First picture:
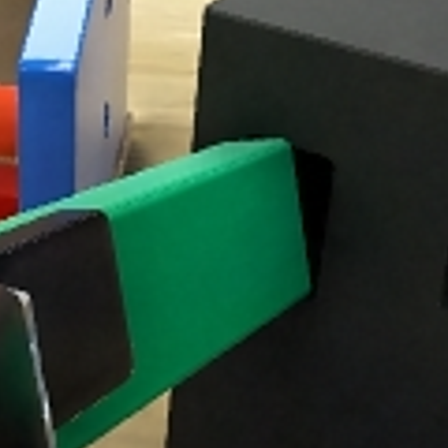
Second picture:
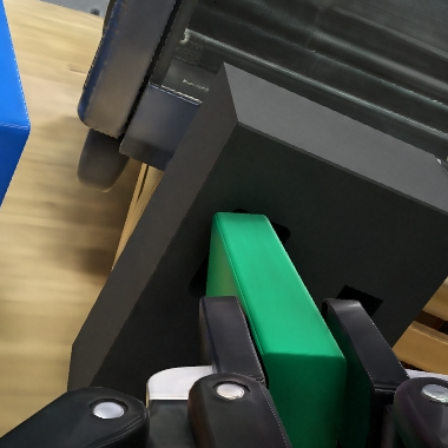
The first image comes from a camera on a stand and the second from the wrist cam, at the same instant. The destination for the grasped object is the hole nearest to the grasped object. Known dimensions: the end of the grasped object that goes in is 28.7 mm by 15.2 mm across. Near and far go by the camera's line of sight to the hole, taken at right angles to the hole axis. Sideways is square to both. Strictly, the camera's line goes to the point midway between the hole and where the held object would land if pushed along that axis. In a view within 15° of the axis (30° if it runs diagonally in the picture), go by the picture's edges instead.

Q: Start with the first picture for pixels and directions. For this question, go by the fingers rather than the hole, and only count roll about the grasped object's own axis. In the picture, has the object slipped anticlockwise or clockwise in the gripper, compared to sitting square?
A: clockwise
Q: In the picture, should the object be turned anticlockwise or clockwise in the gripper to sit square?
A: anticlockwise
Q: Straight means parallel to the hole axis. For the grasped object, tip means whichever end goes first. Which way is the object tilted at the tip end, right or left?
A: Right
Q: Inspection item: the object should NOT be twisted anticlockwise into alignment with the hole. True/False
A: True
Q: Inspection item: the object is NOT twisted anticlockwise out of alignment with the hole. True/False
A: False
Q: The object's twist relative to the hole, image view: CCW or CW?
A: CCW
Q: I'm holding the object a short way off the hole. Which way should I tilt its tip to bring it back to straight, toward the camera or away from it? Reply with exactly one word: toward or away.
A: toward
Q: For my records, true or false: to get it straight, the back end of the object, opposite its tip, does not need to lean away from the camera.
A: False
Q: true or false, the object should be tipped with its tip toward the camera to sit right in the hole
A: true
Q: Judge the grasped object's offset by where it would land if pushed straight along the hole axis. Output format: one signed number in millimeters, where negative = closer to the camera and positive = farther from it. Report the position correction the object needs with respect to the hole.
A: 0.6
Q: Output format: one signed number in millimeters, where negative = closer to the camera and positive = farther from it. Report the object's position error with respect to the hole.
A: -0.6
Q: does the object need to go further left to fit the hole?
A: no
